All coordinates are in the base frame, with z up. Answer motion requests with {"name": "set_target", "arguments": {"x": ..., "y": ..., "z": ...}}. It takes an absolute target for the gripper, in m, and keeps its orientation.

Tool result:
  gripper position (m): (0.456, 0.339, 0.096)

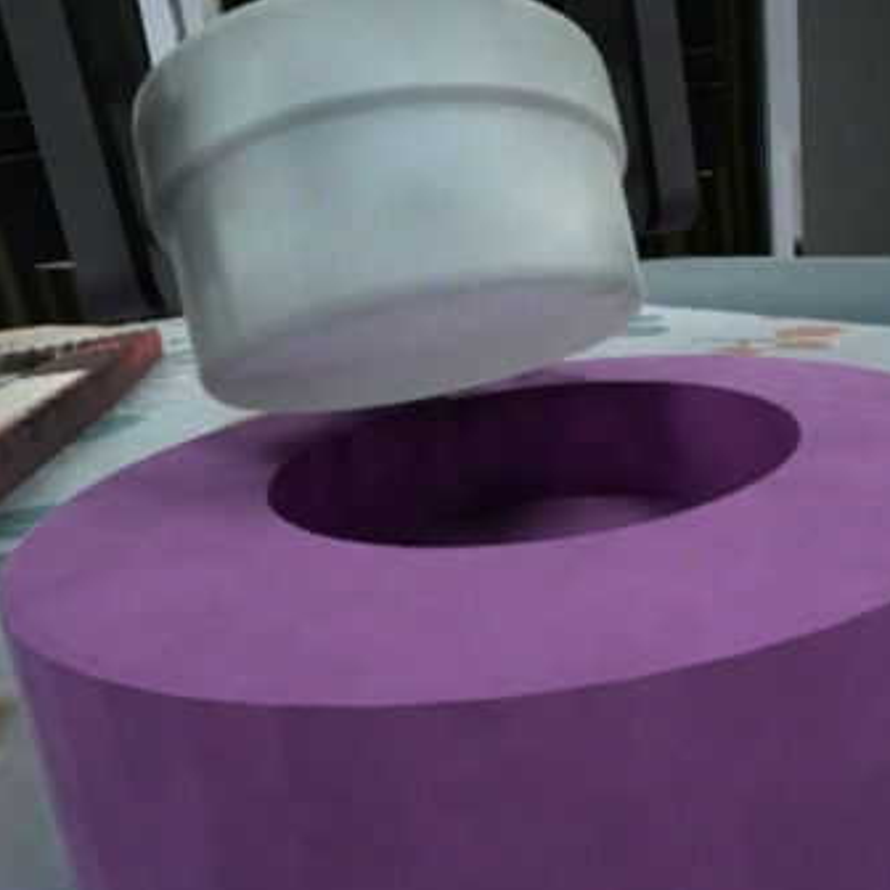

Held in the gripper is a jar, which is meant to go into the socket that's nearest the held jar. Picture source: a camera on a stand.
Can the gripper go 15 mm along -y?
{"name": "set_target", "arguments": {"x": 0.456, "y": 0.324, "z": 0.096}}
